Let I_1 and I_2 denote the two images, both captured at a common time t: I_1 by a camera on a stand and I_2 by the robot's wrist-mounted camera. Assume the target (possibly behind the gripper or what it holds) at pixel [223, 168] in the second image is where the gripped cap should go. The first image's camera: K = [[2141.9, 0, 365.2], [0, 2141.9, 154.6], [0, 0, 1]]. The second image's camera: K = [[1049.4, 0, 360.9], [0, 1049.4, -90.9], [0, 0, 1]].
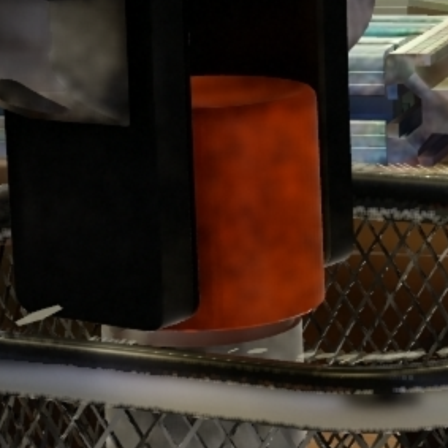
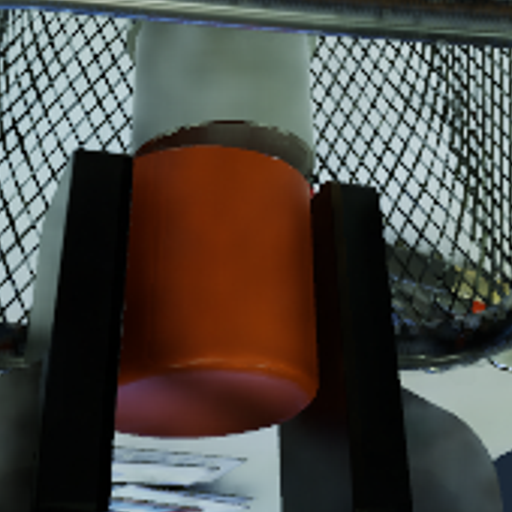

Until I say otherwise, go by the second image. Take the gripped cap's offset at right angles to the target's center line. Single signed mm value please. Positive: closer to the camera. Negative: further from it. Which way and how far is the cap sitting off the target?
-2
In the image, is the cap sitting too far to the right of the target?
No
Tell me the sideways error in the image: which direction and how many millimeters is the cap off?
Left, 3 mm
